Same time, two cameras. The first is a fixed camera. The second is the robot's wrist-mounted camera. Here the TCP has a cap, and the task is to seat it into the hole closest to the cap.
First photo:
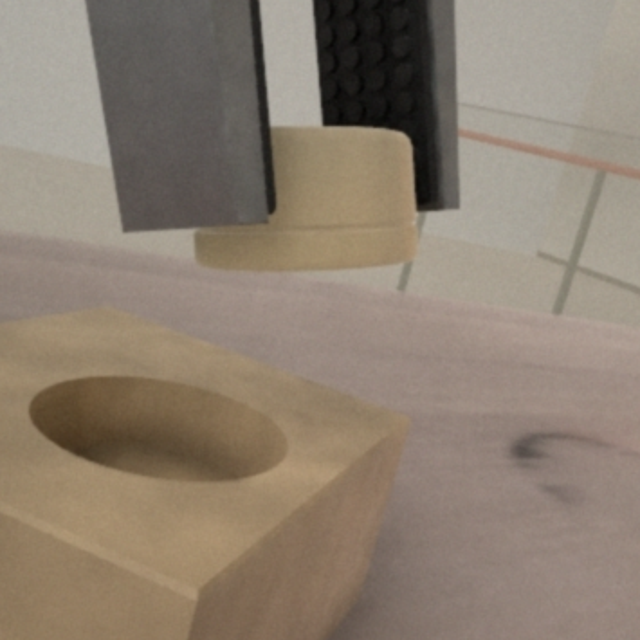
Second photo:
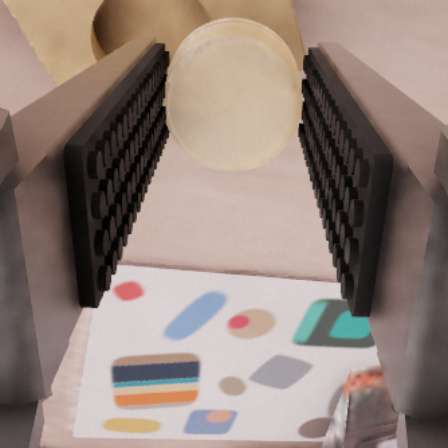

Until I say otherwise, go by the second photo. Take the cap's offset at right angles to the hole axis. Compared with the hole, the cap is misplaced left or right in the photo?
Right

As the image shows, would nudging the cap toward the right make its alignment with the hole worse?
Yes

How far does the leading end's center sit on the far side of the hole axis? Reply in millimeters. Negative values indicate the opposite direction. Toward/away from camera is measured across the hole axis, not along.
2.5

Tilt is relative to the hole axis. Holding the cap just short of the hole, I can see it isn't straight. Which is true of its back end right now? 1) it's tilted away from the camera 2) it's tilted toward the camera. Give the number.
2

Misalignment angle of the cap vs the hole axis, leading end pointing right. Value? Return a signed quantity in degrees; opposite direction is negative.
6
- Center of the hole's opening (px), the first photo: (165, 422)
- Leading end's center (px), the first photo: (308, 260)
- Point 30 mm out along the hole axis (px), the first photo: (221, 188)
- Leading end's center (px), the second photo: (233, 86)
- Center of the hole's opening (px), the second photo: (153, 42)
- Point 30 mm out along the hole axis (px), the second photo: (157, 106)
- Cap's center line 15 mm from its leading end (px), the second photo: (232, 105)
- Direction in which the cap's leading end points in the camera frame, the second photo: [0.02, -0.50, 0.87]
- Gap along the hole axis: 22.3 mm
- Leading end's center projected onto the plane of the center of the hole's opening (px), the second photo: (222, 41)
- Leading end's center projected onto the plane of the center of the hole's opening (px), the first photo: (269, 410)

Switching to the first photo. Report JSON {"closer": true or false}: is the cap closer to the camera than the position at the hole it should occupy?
{"closer": false}

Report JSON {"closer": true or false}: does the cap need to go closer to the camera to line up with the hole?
{"closer": true}
